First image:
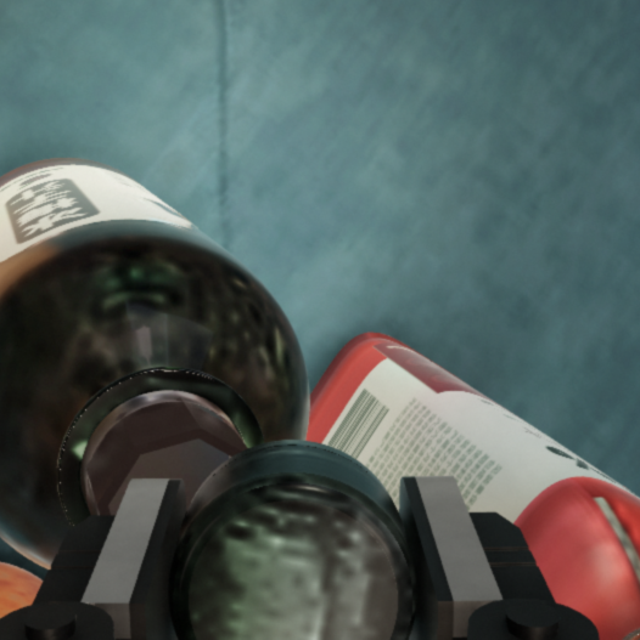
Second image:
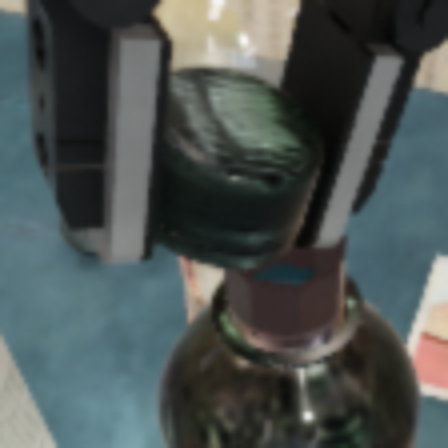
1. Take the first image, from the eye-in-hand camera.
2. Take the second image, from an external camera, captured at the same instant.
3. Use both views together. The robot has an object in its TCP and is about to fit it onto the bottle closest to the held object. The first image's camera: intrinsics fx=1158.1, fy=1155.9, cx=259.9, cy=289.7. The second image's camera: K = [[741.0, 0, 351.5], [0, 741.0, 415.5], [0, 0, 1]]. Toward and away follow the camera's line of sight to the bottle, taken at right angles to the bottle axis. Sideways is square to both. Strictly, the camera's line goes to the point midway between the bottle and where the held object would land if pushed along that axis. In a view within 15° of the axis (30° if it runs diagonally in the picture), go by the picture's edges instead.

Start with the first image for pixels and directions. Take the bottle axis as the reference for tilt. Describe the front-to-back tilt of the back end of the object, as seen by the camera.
Leaning toward the camera
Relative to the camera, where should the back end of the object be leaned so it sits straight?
Away from the camera
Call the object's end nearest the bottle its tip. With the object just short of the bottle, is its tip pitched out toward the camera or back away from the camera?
Back away from the camera
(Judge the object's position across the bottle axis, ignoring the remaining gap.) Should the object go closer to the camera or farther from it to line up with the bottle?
Closer
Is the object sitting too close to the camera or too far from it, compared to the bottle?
Too far
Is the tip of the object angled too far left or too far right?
Too far right
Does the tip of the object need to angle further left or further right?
Further left
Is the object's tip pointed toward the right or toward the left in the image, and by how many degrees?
Toward the right, 11°
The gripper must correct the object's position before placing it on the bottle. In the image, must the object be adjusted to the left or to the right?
To the left
